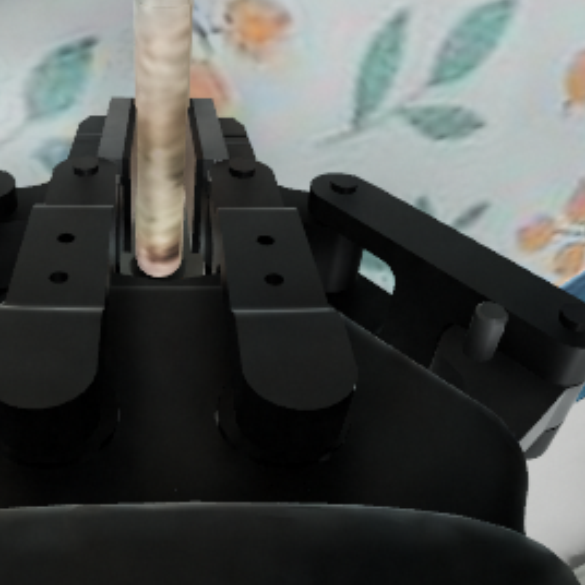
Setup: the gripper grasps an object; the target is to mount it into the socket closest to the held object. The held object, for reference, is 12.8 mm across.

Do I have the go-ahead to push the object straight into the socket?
Not yet. Tilt the object's tail end 9° to the far side, pivoting on its leading end. Move the object 3.9 mm to the far side. Then push it straight in.

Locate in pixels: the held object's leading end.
[158, 267]

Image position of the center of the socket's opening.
[158, 266]

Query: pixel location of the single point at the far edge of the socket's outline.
[158, 249]

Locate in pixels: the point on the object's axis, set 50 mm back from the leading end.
[161, 120]

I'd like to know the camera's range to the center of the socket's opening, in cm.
18.7 cm

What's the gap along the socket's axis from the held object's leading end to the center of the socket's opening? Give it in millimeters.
2.4 mm

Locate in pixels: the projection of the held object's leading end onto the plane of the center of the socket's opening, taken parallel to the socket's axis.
[158, 274]

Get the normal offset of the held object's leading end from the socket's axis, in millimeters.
3.9 mm

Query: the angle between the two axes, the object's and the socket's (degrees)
9°
